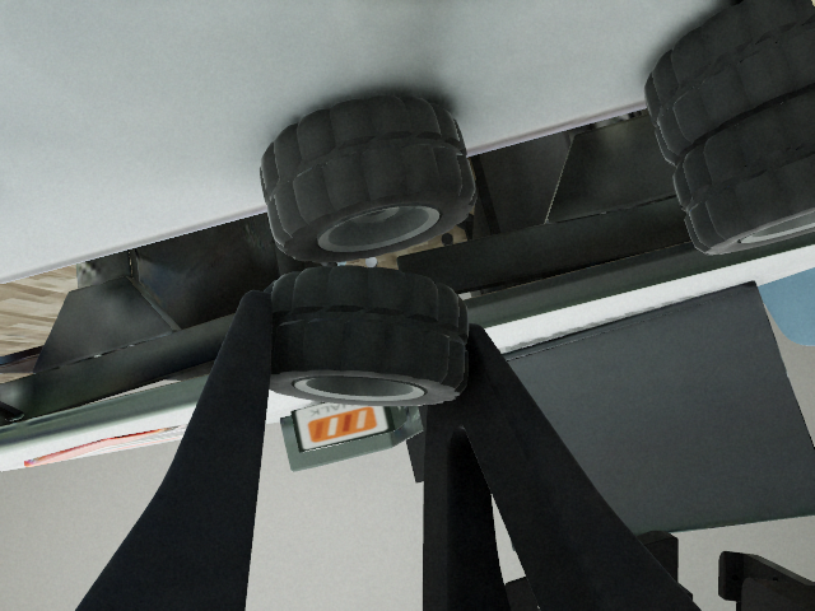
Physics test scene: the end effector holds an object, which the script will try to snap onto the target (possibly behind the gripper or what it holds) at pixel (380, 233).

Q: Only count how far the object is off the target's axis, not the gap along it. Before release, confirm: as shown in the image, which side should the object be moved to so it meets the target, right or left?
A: Right
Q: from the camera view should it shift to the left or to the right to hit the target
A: to the right
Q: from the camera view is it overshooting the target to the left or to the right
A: to the left
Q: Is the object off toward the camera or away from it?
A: away
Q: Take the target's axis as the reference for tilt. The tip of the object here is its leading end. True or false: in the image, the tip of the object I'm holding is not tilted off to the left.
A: True
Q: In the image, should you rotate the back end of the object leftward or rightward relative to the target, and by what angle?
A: Rightward, 16.3°
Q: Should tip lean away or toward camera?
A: toward
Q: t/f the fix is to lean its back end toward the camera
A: false
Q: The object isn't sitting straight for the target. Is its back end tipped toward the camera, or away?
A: Toward
